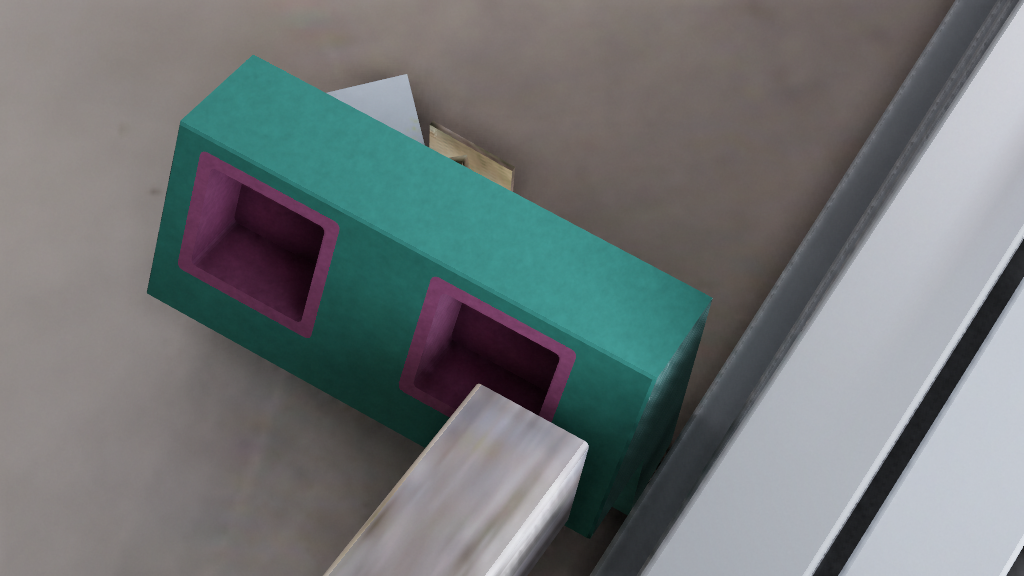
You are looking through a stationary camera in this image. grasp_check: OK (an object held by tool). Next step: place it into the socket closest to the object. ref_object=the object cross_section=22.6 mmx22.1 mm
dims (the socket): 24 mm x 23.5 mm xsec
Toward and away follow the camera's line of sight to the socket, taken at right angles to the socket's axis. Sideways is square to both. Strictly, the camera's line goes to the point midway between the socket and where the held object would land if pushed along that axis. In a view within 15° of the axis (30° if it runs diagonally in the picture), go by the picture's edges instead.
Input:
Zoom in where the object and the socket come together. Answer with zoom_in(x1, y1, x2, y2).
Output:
zoom_in(230, 66, 740, 576)
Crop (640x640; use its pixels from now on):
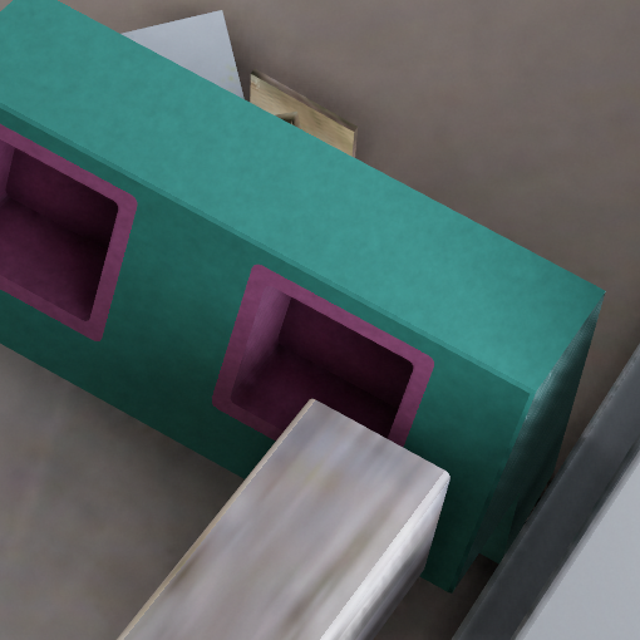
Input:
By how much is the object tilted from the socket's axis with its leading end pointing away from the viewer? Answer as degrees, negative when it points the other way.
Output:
-7
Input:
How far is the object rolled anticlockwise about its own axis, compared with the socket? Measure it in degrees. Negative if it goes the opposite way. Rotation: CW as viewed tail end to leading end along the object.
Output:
3
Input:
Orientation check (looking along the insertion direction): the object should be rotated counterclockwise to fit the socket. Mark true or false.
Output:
False
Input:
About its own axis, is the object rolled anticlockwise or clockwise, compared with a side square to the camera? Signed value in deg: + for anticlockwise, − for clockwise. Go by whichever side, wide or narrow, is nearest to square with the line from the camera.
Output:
14
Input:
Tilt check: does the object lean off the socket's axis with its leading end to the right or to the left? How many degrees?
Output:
right, 1°
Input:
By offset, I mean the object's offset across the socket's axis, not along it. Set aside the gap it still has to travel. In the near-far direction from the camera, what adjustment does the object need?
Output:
Move it nearer the camera.
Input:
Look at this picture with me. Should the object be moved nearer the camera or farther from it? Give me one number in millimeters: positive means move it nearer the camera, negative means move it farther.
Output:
+0.8 mm
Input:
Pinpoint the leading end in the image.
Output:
[367, 486]
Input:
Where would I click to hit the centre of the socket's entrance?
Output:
[319, 382]
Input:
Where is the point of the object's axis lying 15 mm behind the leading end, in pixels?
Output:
[312, 558]
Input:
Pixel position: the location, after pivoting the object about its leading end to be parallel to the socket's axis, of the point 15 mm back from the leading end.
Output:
[318, 552]
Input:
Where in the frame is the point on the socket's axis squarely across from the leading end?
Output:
[289, 421]
